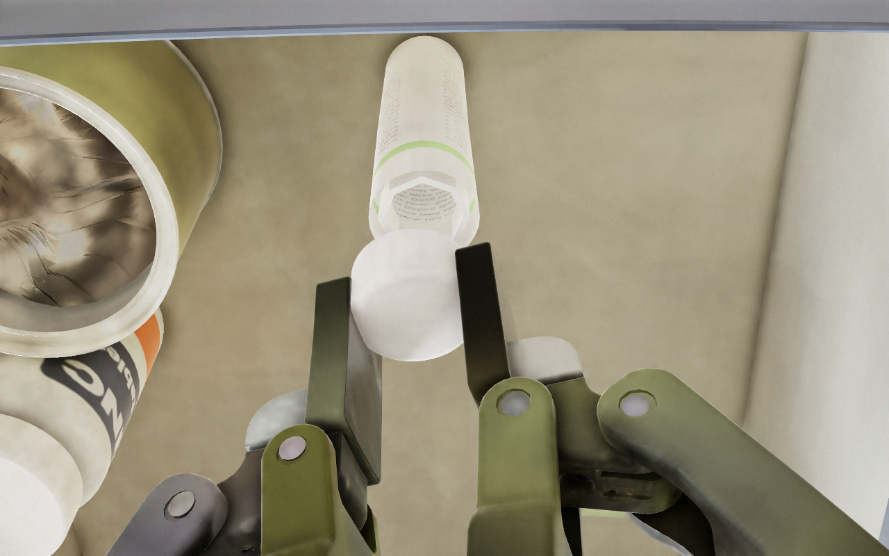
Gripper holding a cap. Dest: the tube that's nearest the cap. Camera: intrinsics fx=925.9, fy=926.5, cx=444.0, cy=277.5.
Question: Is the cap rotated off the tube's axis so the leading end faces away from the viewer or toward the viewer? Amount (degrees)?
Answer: 5° toward
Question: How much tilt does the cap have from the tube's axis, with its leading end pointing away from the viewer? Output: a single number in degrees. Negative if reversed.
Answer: -5
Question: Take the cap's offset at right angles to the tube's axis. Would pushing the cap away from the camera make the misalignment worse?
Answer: Yes
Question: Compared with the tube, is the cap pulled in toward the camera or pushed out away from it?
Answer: Pushed out
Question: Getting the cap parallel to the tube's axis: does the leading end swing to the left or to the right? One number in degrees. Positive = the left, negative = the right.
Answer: -2
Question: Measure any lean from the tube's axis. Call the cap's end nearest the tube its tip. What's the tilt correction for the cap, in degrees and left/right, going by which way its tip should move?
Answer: 2° right
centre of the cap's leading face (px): (412, 276)
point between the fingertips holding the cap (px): (418, 295)
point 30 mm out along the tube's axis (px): (422, 293)
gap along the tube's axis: 15 mm
